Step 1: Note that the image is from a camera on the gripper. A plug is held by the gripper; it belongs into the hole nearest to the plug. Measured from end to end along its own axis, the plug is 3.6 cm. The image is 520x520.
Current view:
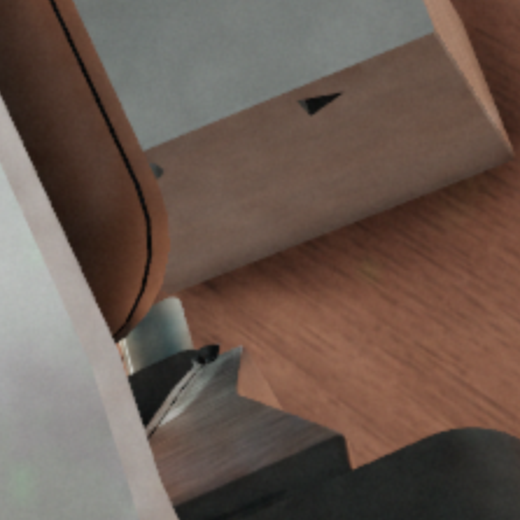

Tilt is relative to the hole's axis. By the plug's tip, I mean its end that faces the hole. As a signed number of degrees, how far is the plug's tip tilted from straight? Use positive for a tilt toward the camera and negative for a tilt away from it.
-13°
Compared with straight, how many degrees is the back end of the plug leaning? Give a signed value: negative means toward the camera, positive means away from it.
-13°
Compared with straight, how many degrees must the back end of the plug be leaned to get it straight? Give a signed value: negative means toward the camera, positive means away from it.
+13°
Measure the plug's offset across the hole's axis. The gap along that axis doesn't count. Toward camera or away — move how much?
2.3 mm toward the camera.
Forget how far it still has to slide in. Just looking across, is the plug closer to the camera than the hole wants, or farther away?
farther away
